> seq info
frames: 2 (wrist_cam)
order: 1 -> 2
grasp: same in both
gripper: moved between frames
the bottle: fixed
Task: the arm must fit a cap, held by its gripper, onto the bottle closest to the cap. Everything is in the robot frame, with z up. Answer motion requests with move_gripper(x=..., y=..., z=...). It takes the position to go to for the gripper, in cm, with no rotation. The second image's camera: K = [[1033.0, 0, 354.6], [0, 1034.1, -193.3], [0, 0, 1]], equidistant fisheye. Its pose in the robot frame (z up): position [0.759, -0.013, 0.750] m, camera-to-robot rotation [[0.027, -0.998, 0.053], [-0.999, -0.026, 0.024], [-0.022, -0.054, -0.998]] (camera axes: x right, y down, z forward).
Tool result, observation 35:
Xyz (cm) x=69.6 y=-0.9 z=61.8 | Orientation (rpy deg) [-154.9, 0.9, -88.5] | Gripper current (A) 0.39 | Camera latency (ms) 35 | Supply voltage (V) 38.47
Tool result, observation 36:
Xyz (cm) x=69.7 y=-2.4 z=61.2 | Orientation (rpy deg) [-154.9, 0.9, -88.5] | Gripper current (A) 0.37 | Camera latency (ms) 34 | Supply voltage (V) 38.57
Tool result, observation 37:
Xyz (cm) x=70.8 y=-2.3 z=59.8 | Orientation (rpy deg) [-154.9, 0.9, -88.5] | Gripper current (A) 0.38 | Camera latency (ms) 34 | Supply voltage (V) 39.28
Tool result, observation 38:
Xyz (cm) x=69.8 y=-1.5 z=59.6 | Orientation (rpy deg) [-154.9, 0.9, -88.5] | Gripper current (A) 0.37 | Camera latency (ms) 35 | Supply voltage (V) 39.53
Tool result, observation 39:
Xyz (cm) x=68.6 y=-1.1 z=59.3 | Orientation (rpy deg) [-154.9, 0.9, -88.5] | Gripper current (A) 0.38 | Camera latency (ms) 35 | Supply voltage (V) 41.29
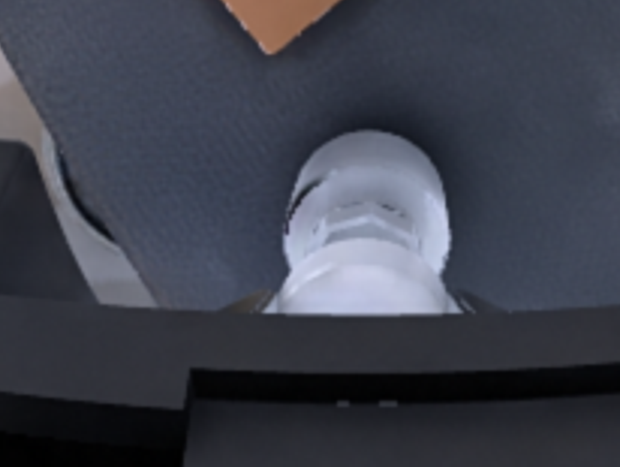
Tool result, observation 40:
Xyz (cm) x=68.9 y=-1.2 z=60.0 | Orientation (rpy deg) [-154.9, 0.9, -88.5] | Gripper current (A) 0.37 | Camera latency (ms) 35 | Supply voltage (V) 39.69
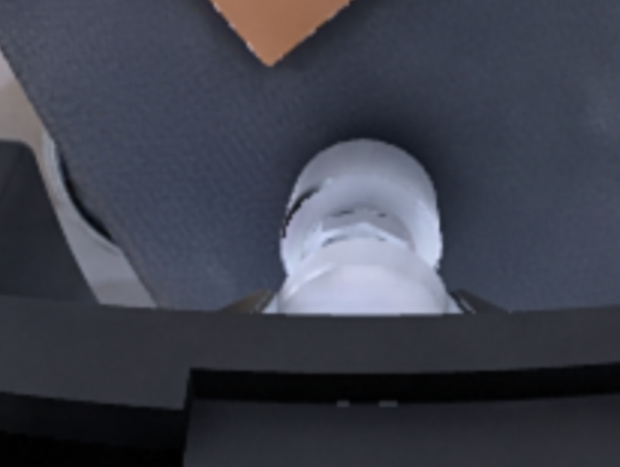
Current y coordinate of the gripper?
-1.2
